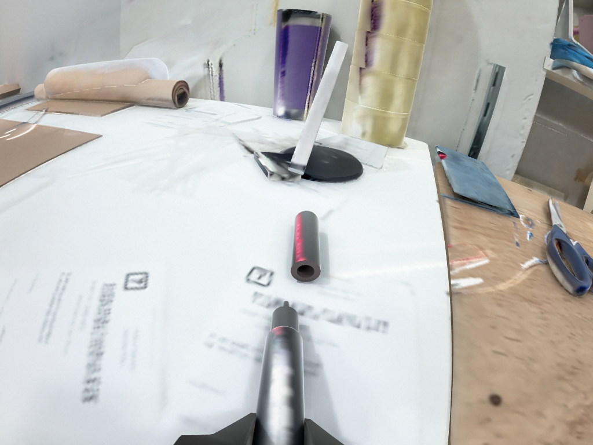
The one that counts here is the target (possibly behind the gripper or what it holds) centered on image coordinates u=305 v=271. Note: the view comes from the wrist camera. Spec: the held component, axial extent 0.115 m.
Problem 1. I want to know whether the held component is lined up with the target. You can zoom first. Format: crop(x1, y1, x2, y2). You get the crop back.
crop(220, 250, 350, 380)
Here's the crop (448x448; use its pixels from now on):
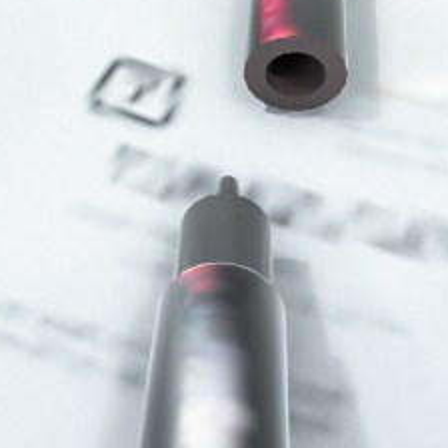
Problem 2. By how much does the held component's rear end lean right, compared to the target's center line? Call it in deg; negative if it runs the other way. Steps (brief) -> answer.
Leading end at (228, 183)
30 mm back along its center line: (220, 316)
If it were straight, that would be at (213, 369)
The difference has a component of 6.0 px right
At about 8.7 px/mm, that's 6.0 / 8.7 = 0.7 mm
Its rear end leans asin(0.7 / 30) = 1° that way, so its leading end points left
Answer: 1
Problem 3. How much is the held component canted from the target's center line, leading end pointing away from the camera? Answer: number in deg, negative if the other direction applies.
19
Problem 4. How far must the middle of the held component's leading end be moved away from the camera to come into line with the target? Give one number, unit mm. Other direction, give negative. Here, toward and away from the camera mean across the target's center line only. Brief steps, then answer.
Leading end at (228, 183), target at (295, 74)
Gap along the axis ≈ 18.4 mm
Pushed straight in, it lands at (236, 90)
Its miss has a component of 18.9 px away from the camera
Scale that way ≈ 4.81 px/mm
Offset = 18.9 / 4.81 = 3.9 mm
Answer: -3.9
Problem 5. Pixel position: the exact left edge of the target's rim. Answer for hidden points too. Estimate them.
(264, 73)
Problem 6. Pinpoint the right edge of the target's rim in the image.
(326, 76)
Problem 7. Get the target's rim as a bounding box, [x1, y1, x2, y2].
[264, 52, 326, 96]
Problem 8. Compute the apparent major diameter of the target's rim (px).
61 px
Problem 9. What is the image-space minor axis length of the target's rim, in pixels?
44 px
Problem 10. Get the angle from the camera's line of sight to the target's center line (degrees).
43 degrees
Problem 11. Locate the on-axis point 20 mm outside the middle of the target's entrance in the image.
(293, 176)
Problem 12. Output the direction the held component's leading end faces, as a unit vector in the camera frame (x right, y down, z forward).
[0.00, -0.27, 0.96]
